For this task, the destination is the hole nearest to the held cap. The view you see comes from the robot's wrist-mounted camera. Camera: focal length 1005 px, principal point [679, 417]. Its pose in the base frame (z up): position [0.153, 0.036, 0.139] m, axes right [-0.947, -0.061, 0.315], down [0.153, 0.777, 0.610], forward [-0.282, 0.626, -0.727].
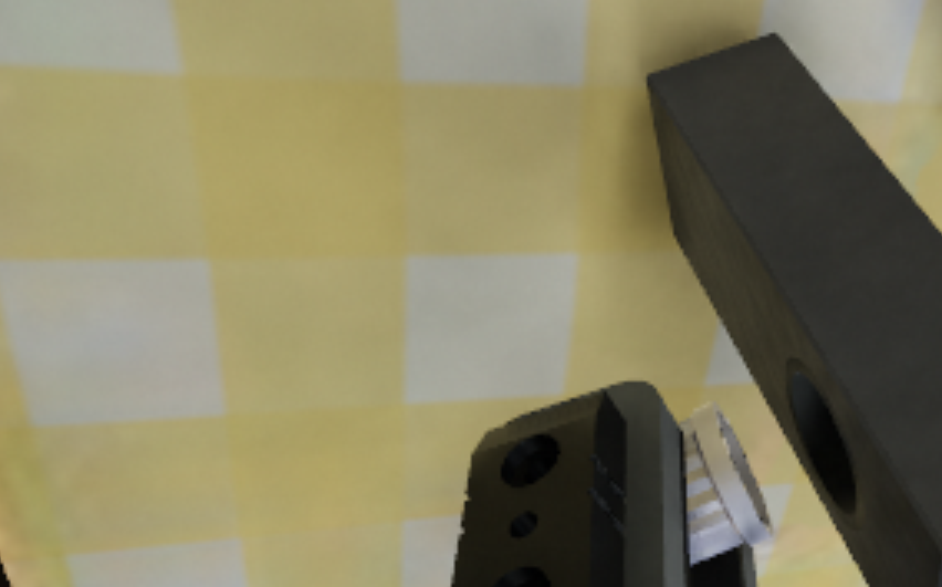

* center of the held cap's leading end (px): [743, 468]
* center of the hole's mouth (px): [822, 443]
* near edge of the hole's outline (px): [841, 437]
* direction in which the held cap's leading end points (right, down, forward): [0.90, -0.41, -0.14]
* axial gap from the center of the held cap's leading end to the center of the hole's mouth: 10.1 mm
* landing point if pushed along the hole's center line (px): [824, 437]
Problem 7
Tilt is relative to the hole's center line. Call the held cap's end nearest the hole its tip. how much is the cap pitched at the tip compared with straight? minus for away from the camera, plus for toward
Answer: +15°
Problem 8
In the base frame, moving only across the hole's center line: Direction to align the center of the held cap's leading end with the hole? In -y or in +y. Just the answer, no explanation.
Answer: +y
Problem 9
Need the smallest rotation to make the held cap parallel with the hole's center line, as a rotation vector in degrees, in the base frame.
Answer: [2, -8, -13]
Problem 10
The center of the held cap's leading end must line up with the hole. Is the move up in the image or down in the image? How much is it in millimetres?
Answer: down, 0.6 mm
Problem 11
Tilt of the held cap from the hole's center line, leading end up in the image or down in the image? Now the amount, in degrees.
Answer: up, 3°
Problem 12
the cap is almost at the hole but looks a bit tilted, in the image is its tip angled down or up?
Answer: its tip is angled up.
